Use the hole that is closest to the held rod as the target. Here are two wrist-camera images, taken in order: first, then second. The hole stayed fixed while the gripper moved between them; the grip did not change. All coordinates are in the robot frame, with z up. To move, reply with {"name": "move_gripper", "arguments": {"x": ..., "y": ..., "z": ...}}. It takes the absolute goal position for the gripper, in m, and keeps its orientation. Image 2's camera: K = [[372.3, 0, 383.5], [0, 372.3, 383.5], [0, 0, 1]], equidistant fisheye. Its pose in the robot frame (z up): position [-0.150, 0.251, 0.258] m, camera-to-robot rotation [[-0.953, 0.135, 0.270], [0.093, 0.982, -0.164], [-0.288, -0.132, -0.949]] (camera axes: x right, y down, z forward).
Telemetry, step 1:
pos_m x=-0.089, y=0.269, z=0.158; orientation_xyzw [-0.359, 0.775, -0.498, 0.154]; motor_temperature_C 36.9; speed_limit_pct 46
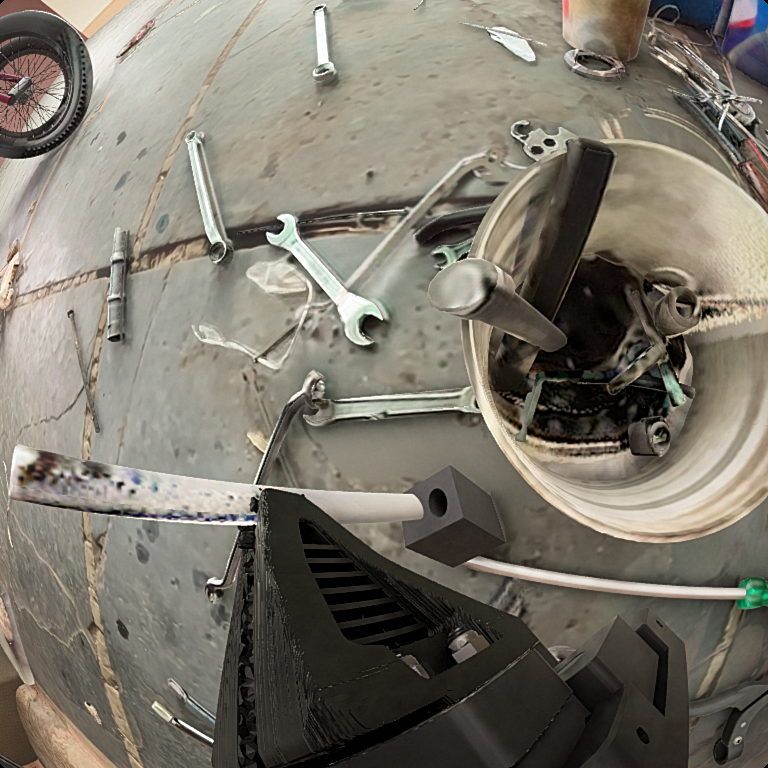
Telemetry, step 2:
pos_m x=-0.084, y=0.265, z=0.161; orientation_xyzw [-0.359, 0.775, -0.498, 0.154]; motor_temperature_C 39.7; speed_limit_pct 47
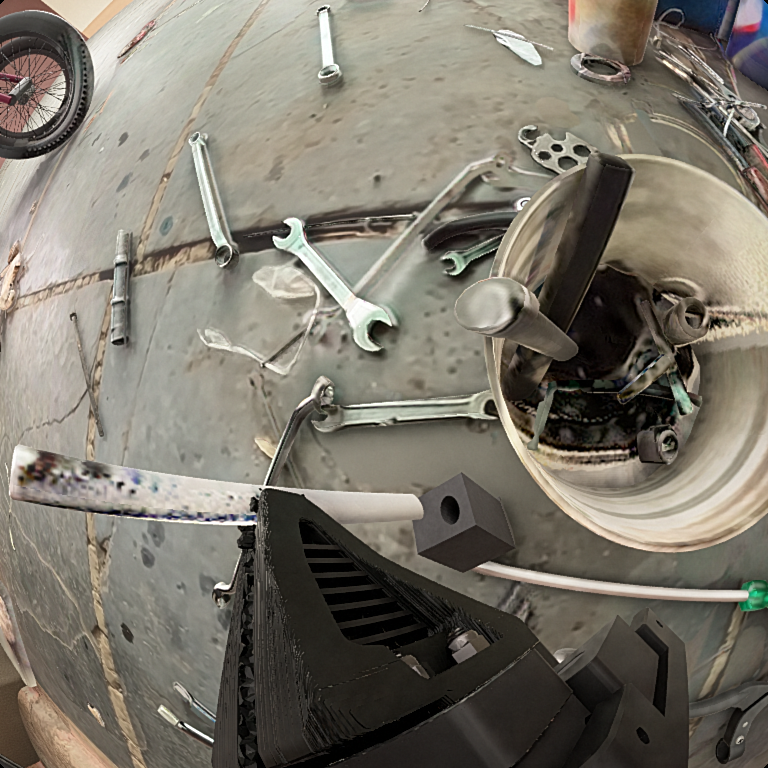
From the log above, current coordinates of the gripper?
x=-0.084, y=0.265, z=0.161
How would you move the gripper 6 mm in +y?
{"name": "move_gripper", "arguments": {"x": -0.084, "y": 0.271, "z": 0.161}}
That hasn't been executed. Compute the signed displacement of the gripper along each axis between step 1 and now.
x=0.005, y=-0.004, z=0.003
